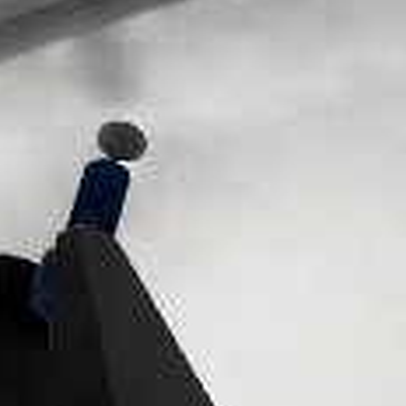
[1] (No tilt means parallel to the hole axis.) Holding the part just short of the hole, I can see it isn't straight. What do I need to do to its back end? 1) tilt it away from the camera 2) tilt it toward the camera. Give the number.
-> 2

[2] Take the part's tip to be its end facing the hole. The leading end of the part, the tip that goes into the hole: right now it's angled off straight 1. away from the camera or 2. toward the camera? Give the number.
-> 2

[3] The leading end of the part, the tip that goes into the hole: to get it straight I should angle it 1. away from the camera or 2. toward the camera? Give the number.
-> 1
